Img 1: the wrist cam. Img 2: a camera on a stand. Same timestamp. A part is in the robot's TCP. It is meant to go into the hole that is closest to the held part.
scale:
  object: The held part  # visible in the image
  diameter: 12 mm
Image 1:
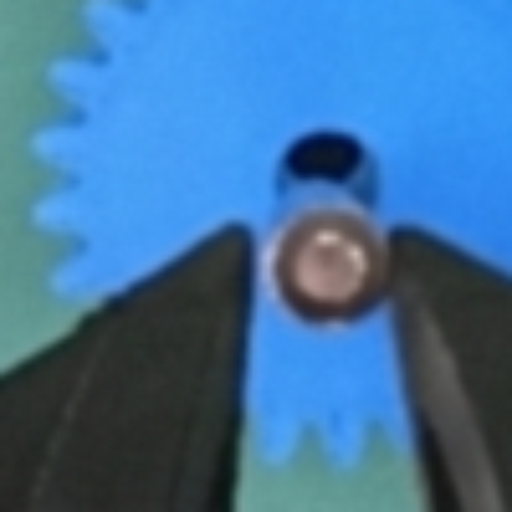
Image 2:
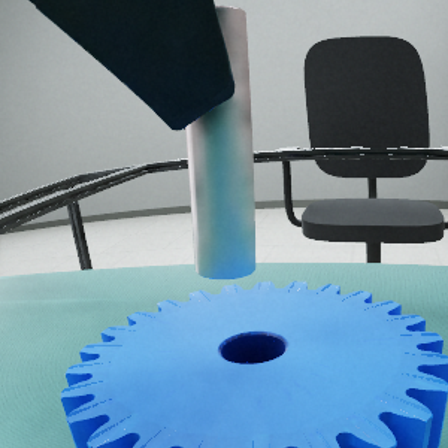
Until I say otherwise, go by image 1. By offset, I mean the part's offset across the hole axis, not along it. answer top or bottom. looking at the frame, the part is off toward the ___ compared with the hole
bottom
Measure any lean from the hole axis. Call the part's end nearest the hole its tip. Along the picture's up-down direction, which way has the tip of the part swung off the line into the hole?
Downward
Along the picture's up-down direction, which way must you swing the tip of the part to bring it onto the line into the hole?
Upward
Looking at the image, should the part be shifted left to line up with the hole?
No
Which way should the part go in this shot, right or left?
It should go right.
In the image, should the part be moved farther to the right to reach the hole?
Yes
